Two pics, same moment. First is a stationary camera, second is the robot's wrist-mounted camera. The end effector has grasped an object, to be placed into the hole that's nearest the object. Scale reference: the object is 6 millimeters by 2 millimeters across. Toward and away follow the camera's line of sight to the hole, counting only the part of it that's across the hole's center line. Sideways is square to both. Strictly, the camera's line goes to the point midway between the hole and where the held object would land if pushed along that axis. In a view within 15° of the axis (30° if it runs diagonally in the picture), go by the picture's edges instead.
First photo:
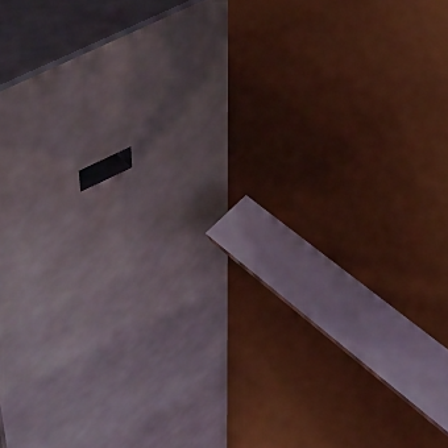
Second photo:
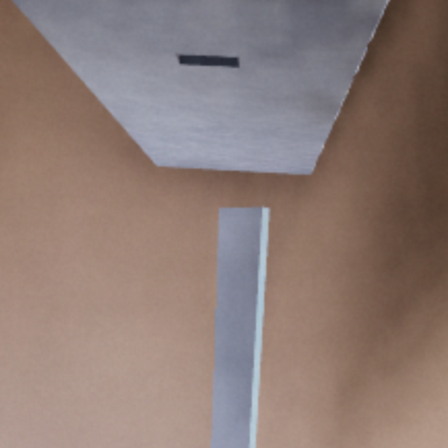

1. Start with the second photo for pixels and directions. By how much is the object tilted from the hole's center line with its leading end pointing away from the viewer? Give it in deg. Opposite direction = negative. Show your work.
If it were straight, the object would be seen about 83° from end-on
It's seen about 84° from end-on
Its tail end leans 84 - 83 = 1° away from the viewer, so its leading end points toward the viewer
So: -1
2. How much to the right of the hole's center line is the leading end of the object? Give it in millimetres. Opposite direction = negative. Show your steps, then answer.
Leading end at [243, 208], hole at [208, 60]
Gap along the axis ≈ 15.6 mm
Pushed straight in, it lands at [254, 62]
Its miss has a component of 46.0 px to the right
Scale that way ≈ 8.61 px/mm
Offset = 46.0 / 8.61 = 5.3 mm
So: 5.3
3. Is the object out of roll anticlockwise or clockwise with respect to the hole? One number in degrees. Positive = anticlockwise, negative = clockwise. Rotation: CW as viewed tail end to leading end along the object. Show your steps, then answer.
Across its leading end, its midline runs from [222, 208] to [266, 207]
Matched to the hole, that would run from [219, 207] to [268, 209]
So it's rolled about 25° anticlockwise
So: 25
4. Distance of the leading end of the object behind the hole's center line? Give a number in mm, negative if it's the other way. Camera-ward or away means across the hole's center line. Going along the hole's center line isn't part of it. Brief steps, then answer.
The second photo: leading end at [243, 208], hole at [208, 60]
The first photo: leading end at [228, 218], hole at [105, 169]
Let g be the gap along the axis, d the offset away from the second photo's camera, and s the offset to the right in the second photo
s ≈ 5.3 mm
In the second photo it looks 14.6 mm out along the axis: 0.95 g + 0.3 d - 0.01 s = 14.6
In the first photo it looks -4.6 mm across the axis (down is positive): 0.6 d - 0.8 s = -4.6
Solving: g = 15.6 mm, d = -0.6 mm
So: -0.6
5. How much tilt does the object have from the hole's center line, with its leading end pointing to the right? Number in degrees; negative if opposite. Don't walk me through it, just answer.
-2
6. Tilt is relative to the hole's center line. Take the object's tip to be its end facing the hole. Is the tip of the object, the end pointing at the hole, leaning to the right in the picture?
No
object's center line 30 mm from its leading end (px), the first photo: [438, 384]
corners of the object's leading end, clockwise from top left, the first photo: [205, 233], [246, 194], [251, 204], [211, 242]
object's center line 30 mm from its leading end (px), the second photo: [233, 439]
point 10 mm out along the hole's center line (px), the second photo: [203, 156]
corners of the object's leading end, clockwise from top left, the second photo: [218, 207], [262, 207], [269, 208], [226, 209]
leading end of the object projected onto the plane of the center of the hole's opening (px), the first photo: [144, 149]
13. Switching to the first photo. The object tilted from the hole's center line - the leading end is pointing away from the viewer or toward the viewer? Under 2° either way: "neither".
neither
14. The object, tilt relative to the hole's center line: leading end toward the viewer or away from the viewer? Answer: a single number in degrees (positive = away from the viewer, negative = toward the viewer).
-2
